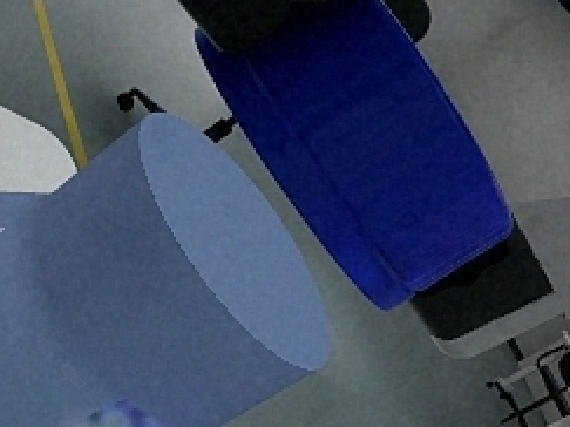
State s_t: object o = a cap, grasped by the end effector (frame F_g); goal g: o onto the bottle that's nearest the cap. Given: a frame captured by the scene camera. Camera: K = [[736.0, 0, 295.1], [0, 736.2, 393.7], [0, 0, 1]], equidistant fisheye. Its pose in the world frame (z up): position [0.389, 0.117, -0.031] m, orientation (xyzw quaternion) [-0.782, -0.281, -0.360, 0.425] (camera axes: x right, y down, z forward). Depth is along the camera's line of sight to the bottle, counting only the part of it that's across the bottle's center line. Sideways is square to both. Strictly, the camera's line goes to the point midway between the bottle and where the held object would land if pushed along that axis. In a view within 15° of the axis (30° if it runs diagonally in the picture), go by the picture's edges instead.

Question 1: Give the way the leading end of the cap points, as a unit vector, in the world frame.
[-0.02, -0.10, -0.99]
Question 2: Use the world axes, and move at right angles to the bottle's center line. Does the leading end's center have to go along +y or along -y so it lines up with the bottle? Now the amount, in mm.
-y, 6.3 mm
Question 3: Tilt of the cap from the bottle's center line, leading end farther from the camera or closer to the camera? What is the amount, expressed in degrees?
closer, 6°
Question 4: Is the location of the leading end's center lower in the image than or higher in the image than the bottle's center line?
higher
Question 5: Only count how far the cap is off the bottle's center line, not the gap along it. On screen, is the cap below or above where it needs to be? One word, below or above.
above
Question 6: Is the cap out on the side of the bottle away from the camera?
Yes
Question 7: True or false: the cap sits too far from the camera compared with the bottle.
True
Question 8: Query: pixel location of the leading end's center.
x=296, y=167
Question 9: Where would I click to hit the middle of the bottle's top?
x=243, y=235
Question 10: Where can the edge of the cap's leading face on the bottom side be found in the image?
x=389, y=307
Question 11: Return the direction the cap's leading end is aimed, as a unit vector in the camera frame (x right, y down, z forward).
[-0.82, 0.50, 0.28]
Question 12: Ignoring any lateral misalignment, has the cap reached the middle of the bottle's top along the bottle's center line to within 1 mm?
no
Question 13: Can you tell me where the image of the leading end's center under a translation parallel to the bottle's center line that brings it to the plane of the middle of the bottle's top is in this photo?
x=242, y=204
